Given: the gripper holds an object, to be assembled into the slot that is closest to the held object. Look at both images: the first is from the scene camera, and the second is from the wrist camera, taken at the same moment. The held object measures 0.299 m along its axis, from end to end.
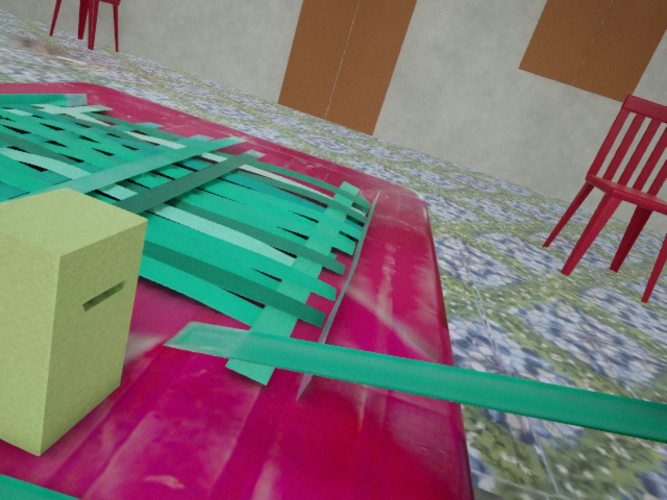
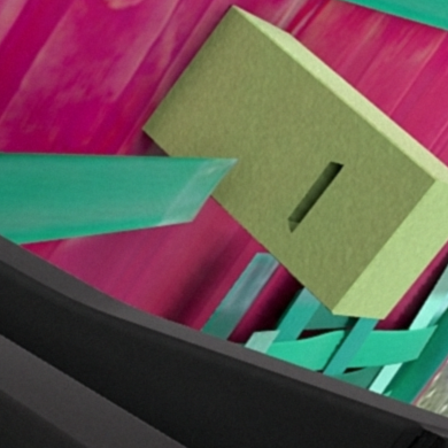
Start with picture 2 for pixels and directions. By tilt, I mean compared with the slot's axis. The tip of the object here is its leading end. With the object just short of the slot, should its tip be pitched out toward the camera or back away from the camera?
Out toward the camera
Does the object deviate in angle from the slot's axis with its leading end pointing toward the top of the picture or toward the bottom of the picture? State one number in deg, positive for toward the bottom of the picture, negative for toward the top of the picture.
-5
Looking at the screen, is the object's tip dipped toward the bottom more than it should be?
No
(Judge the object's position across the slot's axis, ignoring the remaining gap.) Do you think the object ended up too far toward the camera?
No
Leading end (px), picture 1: (176, 333)
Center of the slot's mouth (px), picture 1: (105, 295)
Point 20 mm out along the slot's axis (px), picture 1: (171, 323)
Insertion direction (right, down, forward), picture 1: [-0.93, -0.35, 0.11]
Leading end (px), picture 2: (215, 189)
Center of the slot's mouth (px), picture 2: (313, 195)
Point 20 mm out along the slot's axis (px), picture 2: (267, 182)
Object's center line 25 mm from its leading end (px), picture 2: (171, 191)
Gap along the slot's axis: 18.1 mm
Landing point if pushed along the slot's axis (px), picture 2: (258, 200)
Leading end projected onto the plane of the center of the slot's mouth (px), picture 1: (120, 309)
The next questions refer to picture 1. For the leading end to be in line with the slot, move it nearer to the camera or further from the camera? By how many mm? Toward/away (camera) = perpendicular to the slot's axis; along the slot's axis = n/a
Nearer, 12.0 mm
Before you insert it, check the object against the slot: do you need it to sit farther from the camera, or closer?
Closer
